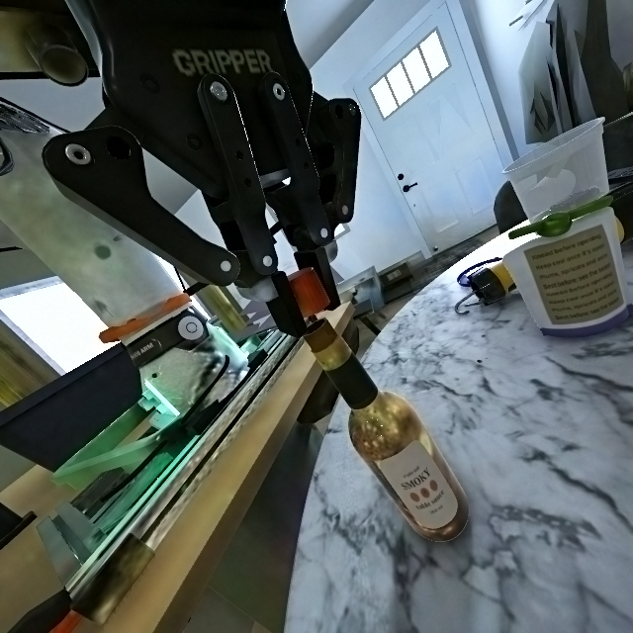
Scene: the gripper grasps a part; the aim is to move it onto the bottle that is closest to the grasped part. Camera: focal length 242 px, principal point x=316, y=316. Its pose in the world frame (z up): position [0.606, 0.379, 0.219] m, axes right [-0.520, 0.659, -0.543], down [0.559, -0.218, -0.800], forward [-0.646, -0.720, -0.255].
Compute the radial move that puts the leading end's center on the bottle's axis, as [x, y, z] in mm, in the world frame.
[0.8, -6.0, 0.0]
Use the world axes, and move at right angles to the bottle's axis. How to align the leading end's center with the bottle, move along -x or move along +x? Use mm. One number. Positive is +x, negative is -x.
0.8
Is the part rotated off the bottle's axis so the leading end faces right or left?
left
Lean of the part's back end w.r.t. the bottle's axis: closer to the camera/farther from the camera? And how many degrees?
5.0° closer
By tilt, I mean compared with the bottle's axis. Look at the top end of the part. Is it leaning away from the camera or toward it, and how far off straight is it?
Toward the camera, 5.0 degrees
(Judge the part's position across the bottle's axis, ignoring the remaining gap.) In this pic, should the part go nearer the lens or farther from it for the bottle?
Farther
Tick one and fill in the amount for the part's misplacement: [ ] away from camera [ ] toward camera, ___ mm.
Toward camera, 4.0 mm
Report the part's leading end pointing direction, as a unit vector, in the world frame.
[0.07, -0.17, -0.98]
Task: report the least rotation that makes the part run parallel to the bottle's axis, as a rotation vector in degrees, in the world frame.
[10, 4, 0]
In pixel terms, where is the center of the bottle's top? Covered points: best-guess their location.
x=314, y=326
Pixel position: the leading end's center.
x=311, y=309
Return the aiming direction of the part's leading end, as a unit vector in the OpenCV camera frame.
[0.38, 0.86, 0.33]
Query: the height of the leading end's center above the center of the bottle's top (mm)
11.0
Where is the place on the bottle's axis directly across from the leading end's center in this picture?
x=303, y=312
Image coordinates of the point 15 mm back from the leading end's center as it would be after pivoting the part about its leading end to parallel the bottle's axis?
x=296, y=287
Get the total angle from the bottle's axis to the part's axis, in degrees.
10.7
